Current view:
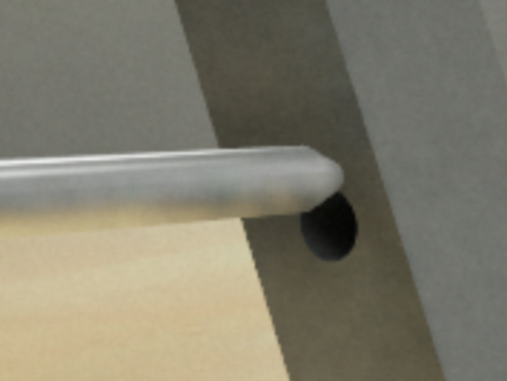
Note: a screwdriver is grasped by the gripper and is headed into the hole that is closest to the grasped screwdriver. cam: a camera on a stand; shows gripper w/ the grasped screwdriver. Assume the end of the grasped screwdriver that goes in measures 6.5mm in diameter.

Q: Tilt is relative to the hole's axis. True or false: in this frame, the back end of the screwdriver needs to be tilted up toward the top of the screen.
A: False
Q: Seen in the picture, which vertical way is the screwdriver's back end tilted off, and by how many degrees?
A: Up, 4°
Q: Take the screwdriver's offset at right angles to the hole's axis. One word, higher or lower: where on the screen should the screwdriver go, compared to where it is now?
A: lower
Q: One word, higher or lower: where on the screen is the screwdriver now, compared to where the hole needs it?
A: higher
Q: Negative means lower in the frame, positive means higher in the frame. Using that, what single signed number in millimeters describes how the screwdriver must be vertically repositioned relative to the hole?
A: -5 mm
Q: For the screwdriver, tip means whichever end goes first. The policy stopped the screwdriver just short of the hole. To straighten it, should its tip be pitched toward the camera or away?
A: Its tip should be pitched away from the camera.
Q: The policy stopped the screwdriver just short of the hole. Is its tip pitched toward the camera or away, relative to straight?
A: Its tip is pitched toward the camera.
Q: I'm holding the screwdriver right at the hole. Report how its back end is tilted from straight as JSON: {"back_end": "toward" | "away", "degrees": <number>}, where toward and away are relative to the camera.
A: {"back_end": "away", "degrees": 5}
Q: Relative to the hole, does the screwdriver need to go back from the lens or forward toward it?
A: Back from the lens, 4 mm.
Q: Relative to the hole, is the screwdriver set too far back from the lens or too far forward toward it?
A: Too far forward toward the lens, 4 mm.
